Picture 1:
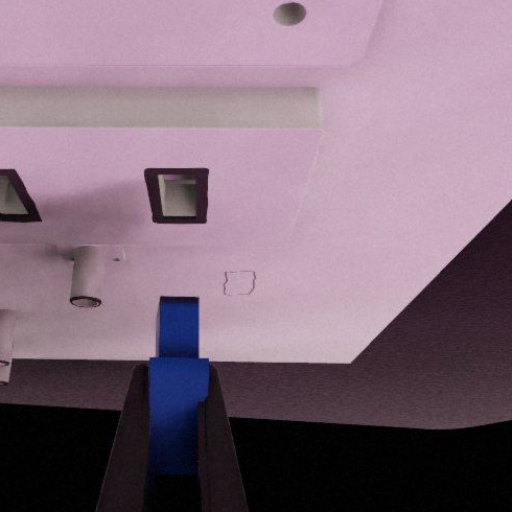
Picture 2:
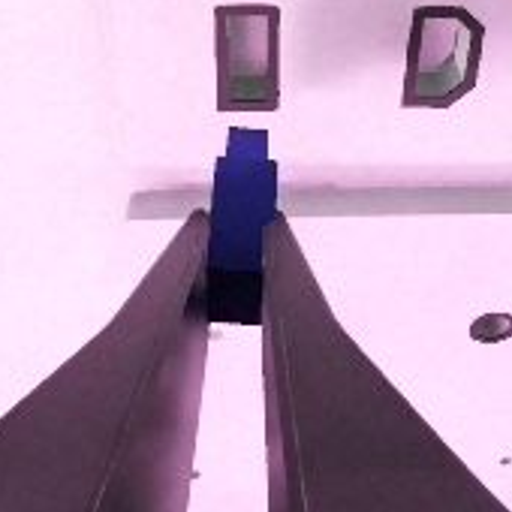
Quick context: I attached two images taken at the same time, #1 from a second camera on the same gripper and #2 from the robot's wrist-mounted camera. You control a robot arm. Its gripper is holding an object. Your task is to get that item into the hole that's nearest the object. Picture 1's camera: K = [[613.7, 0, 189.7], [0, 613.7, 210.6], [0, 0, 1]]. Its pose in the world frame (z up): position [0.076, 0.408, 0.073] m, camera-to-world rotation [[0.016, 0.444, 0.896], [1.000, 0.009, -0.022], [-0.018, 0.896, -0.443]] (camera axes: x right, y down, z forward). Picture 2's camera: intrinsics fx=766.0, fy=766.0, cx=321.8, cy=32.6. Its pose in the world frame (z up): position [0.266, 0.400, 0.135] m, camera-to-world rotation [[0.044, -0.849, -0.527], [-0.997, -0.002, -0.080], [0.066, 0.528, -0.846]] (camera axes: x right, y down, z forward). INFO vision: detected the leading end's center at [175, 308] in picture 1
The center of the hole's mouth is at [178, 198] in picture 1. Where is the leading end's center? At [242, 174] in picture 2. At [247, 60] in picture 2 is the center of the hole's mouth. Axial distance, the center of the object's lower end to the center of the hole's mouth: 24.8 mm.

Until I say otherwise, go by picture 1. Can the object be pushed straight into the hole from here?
Not yet. Swing the object's rear end 5 deg toward the camera, pivoting on its leading end. Roll it 6 deg counterclockwise, as seen from its rear end. Move the object 5.9 mm away from the camera. Then push it straight in.
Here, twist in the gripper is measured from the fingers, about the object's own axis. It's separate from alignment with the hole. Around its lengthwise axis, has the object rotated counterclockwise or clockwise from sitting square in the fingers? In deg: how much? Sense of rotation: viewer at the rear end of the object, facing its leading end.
clockwise, 5 deg
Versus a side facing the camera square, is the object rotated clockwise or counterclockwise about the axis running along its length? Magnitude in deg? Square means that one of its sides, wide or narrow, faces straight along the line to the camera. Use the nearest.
clockwise, 4 deg
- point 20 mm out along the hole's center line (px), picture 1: [175, 293]
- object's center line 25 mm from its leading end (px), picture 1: [173, 461]
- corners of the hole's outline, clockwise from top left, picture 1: [156, 174], [196, 174], [196, 219], [162, 219]
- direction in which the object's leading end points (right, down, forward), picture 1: [0.01, -0.93, 0.36]
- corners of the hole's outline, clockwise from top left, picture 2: [226, 15], [267, 15], [267, 101], [228, 102]
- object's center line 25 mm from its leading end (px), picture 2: [236, 288]
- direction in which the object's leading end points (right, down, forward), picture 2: [-0.06, -0.45, 0.89]
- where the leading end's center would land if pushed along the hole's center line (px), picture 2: [245, 85]
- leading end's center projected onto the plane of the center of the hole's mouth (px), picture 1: [179, 184]
